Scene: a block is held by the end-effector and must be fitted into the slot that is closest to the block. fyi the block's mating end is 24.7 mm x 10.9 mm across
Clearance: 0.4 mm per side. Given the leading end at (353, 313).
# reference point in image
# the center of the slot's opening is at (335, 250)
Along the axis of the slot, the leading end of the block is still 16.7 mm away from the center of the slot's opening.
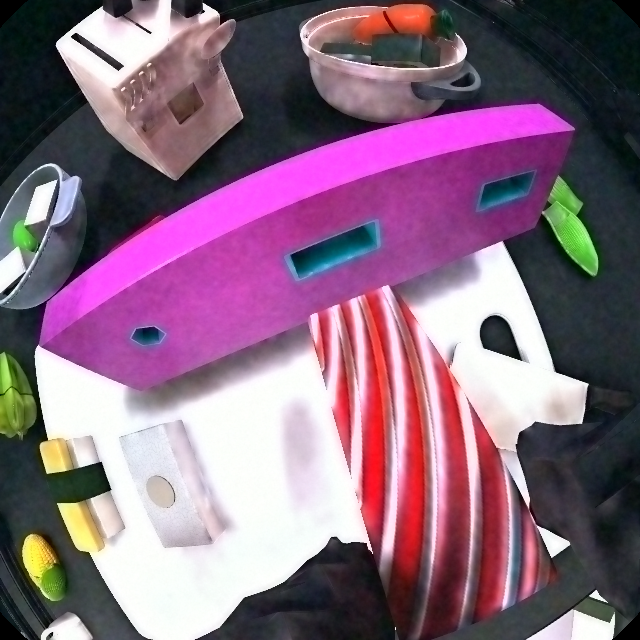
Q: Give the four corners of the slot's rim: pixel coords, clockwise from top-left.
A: (288, 255), (374, 221), (377, 247), (299, 279)
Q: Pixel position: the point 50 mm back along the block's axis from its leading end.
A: (430, 485)
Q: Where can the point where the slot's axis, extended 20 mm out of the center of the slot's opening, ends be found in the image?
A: (363, 306)
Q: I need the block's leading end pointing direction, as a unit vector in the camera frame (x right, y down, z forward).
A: [-0.20, -0.62, 0.76]
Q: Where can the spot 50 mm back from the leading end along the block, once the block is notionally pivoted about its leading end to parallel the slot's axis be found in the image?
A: (429, 488)
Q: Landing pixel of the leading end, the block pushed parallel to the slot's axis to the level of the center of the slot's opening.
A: (332, 269)
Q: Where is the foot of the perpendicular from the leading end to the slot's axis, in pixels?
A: (358, 296)
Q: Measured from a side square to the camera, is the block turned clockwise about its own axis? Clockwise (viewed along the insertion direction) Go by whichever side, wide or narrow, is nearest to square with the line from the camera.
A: yes
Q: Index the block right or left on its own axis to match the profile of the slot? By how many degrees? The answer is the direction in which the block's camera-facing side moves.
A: 0°
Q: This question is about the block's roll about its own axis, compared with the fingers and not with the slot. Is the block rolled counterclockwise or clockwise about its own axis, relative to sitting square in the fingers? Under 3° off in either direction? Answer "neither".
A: clockwise
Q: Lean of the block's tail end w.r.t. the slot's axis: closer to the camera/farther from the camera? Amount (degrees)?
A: closer, 22°
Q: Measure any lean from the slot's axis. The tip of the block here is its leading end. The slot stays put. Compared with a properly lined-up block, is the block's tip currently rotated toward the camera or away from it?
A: The tip is rotated 22° away from the camera.
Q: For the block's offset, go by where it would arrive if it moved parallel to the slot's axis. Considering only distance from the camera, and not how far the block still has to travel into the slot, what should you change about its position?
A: Move it closer to the camera
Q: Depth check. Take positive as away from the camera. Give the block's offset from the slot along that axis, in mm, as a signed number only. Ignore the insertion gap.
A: +7.4
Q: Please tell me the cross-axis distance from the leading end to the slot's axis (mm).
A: 8.0 mm
